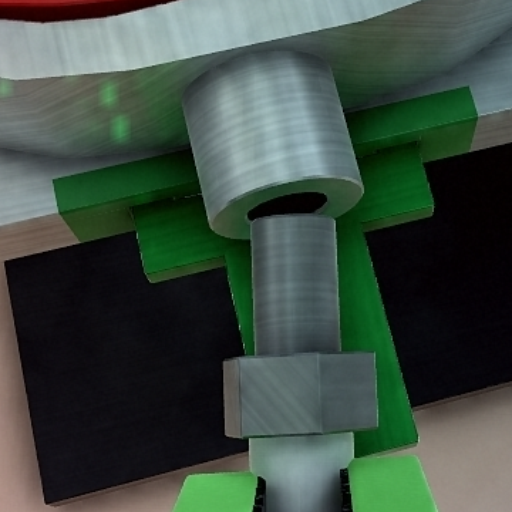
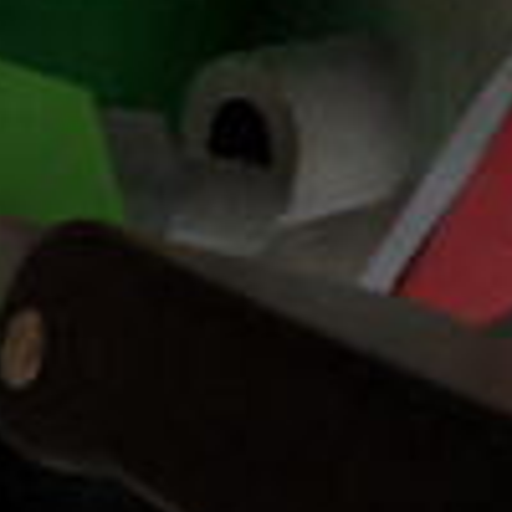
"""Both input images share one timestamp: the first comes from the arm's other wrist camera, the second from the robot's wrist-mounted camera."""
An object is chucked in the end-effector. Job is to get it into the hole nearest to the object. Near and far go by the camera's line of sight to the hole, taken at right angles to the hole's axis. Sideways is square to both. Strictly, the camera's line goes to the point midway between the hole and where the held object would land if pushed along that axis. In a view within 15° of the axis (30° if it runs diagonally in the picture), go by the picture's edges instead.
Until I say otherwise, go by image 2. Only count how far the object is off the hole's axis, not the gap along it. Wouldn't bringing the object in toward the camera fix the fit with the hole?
No

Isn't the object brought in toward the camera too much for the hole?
Yes
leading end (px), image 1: (292, 219)
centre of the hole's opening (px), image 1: (287, 209)
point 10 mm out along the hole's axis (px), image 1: (306, 283)
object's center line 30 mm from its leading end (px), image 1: (302, 476)
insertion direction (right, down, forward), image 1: [-0.26, -0.93, 0.27]
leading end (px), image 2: (250, 209)
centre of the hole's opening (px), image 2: (238, 143)
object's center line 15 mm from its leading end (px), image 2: (136, 195)
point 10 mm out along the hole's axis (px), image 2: (165, 156)
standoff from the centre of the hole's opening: 4.3 mm
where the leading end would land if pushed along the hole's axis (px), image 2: (281, 203)
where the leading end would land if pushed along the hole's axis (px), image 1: (284, 185)
